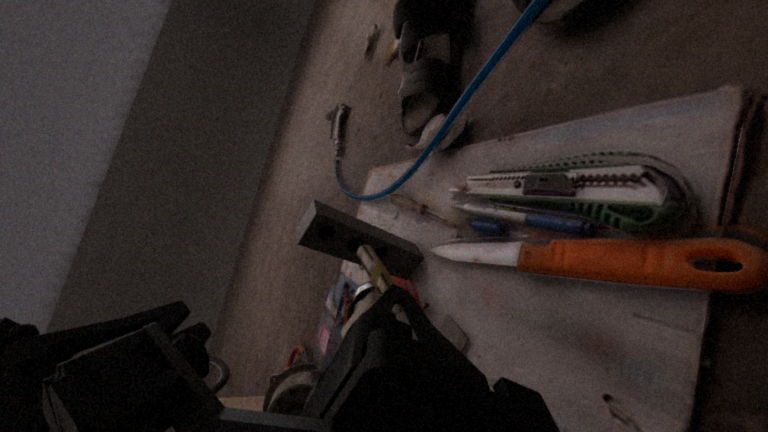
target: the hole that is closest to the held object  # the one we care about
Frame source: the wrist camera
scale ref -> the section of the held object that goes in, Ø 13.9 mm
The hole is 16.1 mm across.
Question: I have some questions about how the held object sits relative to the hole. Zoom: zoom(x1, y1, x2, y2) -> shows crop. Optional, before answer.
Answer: zoom(320, 200, 420, 300)
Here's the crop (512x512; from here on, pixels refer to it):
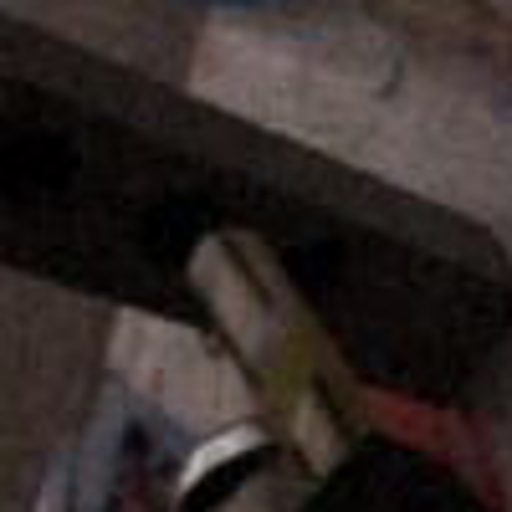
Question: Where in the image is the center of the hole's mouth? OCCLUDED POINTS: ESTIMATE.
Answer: (181, 225)
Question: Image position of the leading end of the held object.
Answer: (214, 243)
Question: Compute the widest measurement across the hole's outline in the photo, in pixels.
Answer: 90 px
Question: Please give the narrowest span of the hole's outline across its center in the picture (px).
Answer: 70 px
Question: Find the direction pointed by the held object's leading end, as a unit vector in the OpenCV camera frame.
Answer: [-0.45, -0.53, 0.72]
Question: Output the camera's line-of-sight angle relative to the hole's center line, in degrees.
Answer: 38°
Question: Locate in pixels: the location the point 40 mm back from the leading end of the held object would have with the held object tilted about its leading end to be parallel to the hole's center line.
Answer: (281, 404)
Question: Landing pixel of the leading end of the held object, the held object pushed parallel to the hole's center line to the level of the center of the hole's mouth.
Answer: (195, 197)
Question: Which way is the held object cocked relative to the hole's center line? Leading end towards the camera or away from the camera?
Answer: towards
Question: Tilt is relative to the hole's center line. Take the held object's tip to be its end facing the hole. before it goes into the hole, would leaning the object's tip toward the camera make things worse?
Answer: yes
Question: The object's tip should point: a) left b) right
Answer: b
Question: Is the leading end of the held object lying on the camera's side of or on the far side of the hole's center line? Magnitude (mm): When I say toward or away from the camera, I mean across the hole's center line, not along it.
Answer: camera's side, 4.8 mm
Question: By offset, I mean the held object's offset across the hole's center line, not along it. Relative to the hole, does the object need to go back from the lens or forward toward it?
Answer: Back from the lens, 4.8 mm.
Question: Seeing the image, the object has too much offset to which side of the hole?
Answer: The right
